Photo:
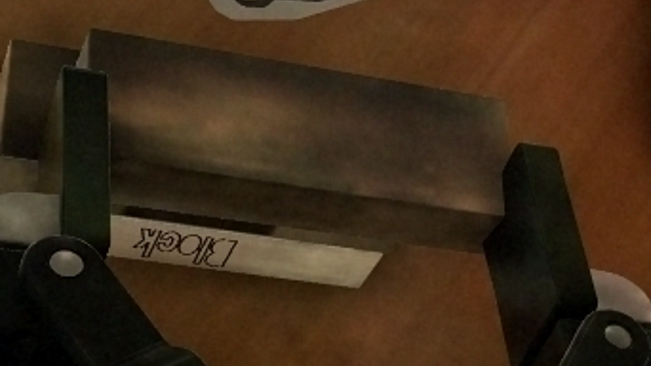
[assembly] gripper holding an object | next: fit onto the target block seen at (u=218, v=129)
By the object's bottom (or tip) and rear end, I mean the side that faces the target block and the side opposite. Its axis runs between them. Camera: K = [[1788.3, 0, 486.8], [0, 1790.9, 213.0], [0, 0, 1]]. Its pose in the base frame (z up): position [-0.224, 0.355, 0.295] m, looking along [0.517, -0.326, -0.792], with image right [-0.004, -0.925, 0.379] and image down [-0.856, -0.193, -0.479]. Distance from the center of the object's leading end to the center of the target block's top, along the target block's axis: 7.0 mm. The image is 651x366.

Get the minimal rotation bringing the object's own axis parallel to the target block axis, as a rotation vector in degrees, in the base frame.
[0, 1, 0]
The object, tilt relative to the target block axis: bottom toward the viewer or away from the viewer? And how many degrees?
1 degree away
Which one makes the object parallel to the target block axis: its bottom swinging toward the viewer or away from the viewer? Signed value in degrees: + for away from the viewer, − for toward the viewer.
-1
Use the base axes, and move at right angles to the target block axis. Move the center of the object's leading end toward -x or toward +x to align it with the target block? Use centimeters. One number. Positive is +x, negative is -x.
0.96
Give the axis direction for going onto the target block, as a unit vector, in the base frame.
[0.00, 0.00, -1.00]
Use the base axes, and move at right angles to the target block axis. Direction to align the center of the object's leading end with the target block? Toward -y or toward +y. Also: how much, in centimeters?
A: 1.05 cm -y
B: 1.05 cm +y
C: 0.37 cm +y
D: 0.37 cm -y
B
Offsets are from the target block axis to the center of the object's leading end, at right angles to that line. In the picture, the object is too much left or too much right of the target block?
Too much right
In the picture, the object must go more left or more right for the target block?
More left
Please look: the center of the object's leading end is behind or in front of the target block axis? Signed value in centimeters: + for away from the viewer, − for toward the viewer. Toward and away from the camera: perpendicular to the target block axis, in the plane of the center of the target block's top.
-0.55
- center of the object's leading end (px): (282, 166)
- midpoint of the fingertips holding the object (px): (301, 113)
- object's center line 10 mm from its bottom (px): (300, 138)
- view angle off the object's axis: 34 degrees
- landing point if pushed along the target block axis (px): (271, 186)
